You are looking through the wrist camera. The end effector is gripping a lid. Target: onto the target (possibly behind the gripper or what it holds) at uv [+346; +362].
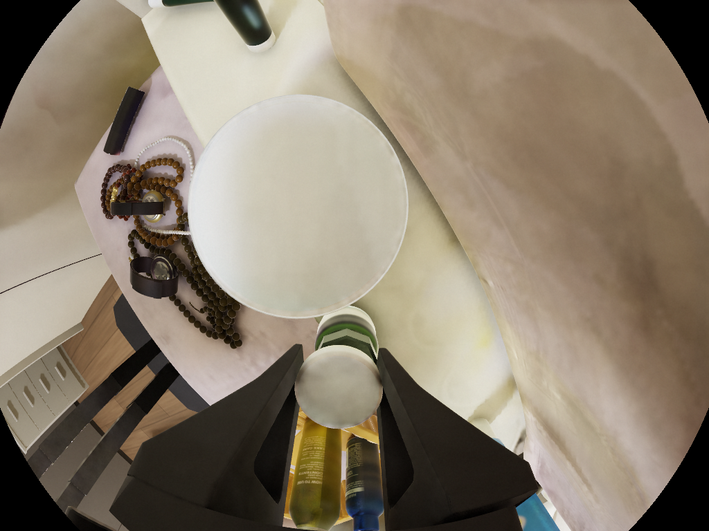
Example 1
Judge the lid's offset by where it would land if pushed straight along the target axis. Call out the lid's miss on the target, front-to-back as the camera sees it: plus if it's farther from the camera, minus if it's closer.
+2 mm
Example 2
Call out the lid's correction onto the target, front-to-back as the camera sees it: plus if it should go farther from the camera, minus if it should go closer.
-2 mm
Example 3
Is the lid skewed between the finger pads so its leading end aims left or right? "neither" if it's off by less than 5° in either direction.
neither
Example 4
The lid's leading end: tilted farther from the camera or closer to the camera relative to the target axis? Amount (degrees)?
farther, 16°
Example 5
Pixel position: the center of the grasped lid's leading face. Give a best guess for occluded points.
(339, 384)
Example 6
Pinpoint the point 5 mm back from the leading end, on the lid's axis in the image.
(338, 389)
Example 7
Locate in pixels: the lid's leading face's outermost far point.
(338, 418)
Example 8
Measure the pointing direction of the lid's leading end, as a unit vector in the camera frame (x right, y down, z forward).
[-0.02, 0.04, 1.00]
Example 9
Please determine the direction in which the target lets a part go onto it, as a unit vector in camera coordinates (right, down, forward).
[-0.03, -0.24, 0.97]
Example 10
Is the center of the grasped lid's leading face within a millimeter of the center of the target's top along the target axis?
no
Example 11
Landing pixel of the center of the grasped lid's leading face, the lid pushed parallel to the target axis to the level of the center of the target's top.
(339, 365)
